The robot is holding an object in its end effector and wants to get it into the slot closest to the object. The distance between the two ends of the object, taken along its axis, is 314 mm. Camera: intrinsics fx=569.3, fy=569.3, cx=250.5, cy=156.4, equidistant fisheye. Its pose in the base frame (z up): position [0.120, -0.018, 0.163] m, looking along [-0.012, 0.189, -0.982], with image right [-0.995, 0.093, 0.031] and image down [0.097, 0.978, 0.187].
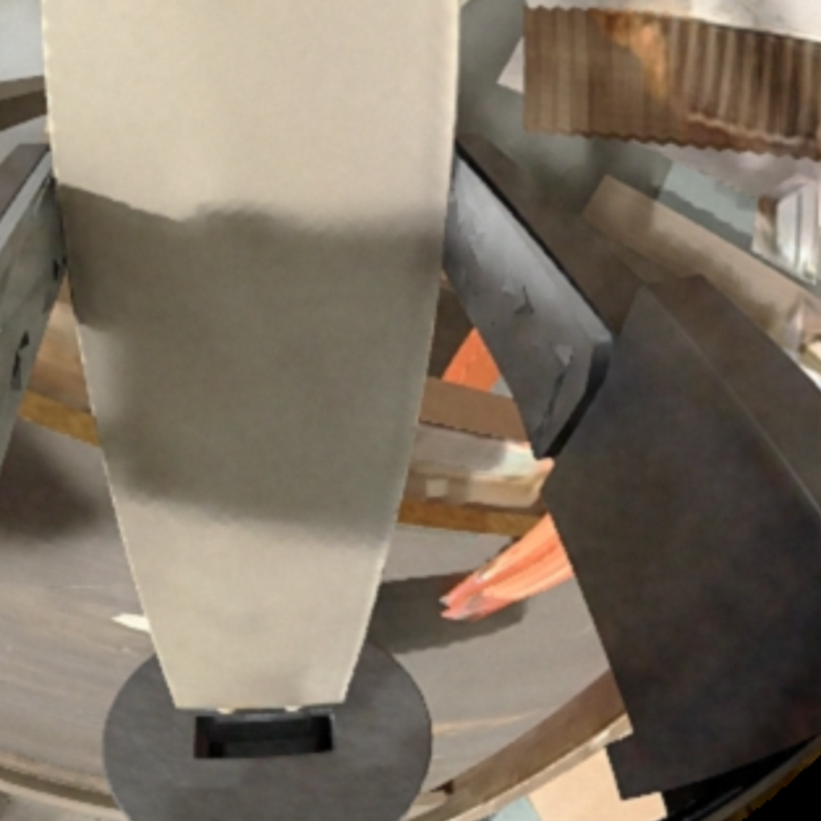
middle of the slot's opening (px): (264, 735)
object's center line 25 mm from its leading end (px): (259, 674)
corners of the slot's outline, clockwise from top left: (195, 716), (331, 707), (337, 750), (193, 759)
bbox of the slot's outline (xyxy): [193, 707, 337, 759]
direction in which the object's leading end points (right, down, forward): [0.01, 0.96, 0.26]
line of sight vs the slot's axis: 21.2°

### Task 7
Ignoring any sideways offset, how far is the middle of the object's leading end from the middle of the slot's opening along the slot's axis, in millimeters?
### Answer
Unclear at this size: probably 29 to 54 mm. A closer look would help.
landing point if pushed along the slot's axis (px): (270, 746)
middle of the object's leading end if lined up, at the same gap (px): (252, 688)

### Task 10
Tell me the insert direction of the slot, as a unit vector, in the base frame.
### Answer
[0.00, 1.00, 0.00]

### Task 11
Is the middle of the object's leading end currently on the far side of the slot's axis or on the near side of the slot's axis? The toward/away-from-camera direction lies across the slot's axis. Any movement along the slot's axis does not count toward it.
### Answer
near side

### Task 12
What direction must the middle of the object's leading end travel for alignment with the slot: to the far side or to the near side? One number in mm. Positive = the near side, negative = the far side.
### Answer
-5.4

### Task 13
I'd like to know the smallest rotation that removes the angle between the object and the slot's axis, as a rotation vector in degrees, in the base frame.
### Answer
[4, 0, 4]

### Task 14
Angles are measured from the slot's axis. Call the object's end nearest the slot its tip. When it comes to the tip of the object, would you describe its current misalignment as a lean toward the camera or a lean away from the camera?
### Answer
Away

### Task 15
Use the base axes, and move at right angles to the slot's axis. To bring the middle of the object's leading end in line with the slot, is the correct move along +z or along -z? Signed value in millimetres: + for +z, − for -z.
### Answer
-5.2

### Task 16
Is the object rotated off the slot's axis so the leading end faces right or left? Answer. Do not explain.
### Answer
left

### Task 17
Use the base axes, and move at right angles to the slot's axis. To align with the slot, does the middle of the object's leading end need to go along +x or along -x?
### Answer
+x
